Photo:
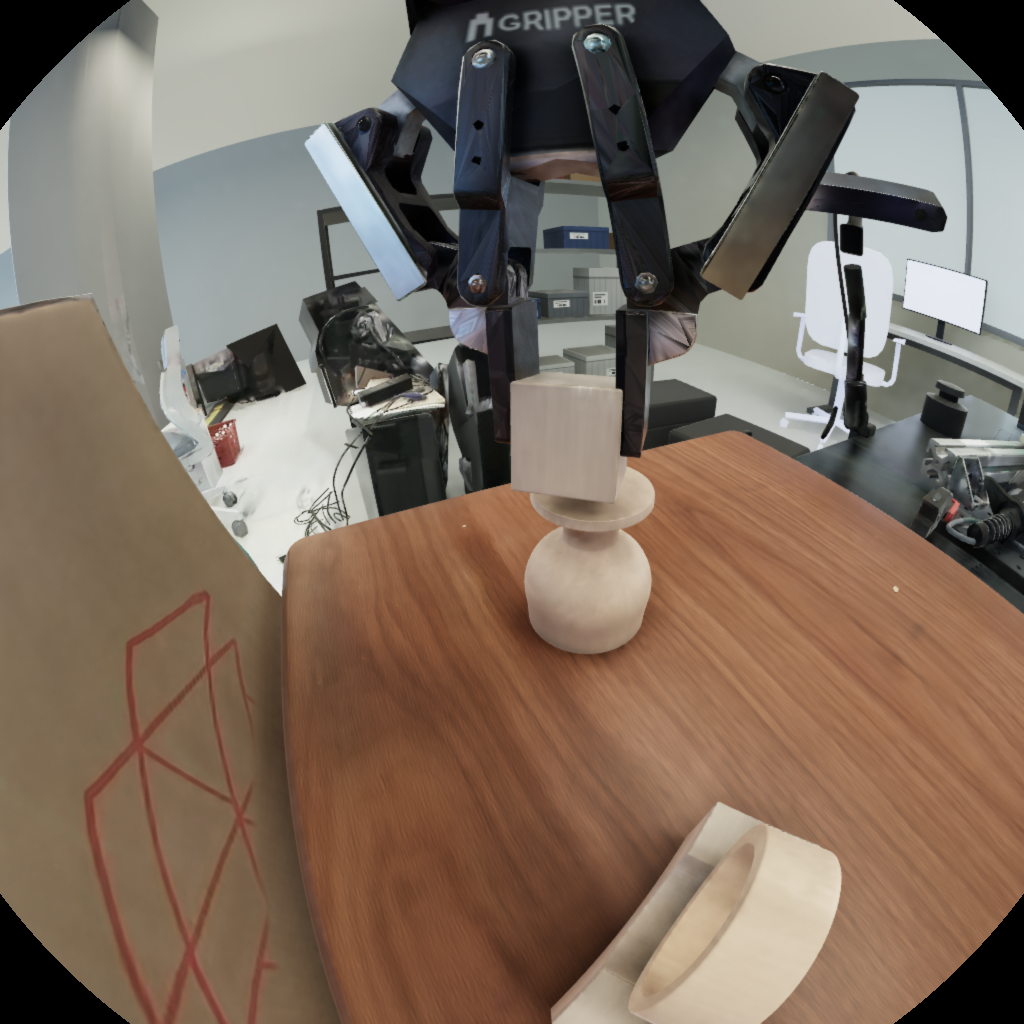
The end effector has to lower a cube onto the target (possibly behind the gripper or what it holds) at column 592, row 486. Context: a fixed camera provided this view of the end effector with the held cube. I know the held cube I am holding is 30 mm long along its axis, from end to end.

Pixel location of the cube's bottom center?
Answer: (572, 480)
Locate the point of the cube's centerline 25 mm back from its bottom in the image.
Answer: (577, 395)
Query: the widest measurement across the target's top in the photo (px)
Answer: 124 px
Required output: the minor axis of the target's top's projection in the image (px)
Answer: 62 px
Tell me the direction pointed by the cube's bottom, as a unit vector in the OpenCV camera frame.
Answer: [-0.01, 0.91, 0.41]
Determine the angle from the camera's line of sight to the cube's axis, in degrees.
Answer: 70°
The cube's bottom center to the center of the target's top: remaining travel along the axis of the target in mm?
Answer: 8.9 mm
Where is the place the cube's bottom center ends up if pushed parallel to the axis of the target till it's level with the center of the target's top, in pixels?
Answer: (572, 506)
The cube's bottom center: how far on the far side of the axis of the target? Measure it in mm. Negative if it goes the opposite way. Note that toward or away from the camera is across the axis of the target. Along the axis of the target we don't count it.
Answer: -12.8
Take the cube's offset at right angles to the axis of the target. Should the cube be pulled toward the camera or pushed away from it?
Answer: pushed
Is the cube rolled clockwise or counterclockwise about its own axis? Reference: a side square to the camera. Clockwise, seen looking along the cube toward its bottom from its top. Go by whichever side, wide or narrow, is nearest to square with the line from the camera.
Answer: clockwise
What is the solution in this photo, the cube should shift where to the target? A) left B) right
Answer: B
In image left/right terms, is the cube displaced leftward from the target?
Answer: Yes
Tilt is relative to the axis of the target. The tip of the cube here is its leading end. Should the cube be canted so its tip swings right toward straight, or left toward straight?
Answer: Right
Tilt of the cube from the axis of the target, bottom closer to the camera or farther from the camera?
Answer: closer
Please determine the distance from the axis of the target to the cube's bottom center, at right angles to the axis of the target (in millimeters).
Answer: 14.2 mm
